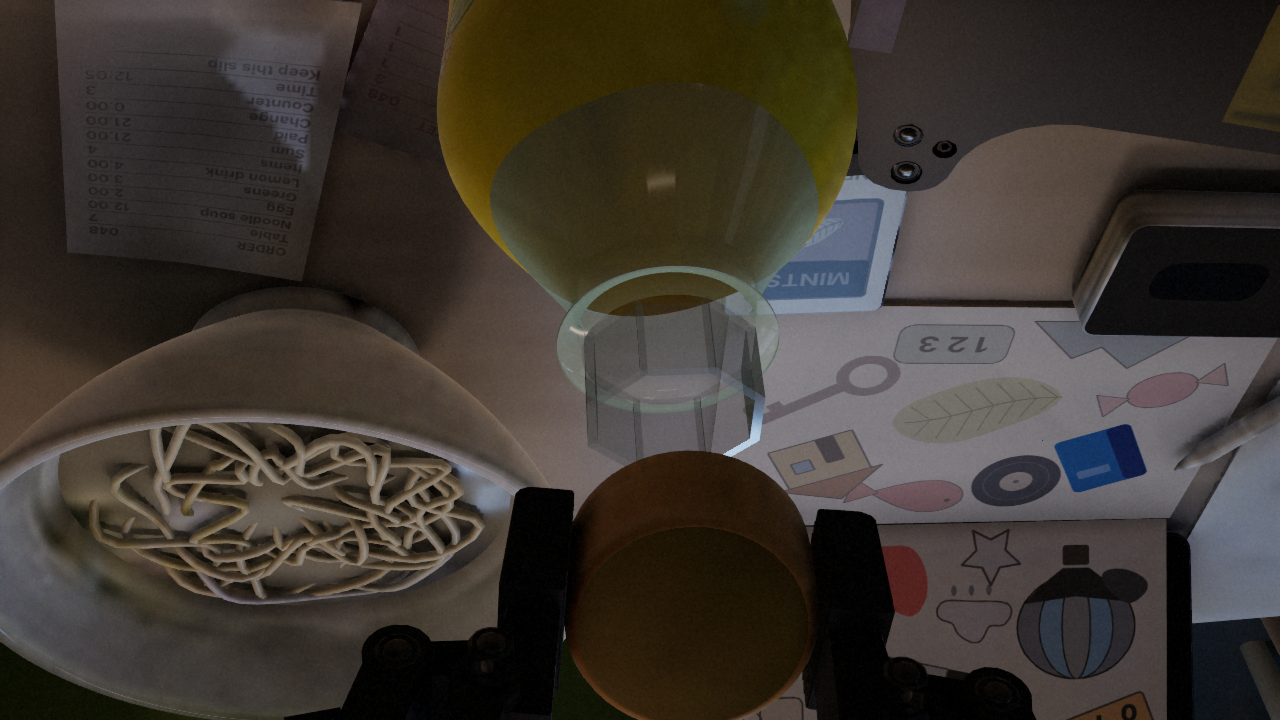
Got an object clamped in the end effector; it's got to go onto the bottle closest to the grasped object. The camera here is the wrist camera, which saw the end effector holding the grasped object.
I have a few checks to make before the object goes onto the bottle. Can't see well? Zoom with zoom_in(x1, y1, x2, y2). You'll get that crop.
zoom_in(500, 270, 950, 720)
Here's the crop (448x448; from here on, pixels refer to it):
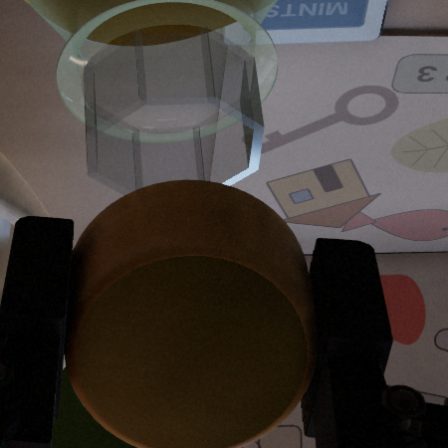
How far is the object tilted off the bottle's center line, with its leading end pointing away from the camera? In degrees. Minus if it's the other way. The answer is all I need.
29
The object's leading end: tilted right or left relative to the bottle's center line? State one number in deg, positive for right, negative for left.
1
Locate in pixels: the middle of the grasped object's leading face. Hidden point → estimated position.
[186, 287]
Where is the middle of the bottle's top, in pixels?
[174, 151]
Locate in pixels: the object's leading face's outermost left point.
[65, 297]
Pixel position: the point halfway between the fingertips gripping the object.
[189, 295]
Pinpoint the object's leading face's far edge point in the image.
[195, 389]
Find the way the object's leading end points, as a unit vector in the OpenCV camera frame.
[0.00, -0.38, 0.92]
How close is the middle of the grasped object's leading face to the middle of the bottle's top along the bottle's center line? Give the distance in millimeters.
21.4 mm
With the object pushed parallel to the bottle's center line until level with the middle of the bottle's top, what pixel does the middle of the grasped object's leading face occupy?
[174, 153]
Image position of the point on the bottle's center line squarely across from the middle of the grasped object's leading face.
[186, 286]
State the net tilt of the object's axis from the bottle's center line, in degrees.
29
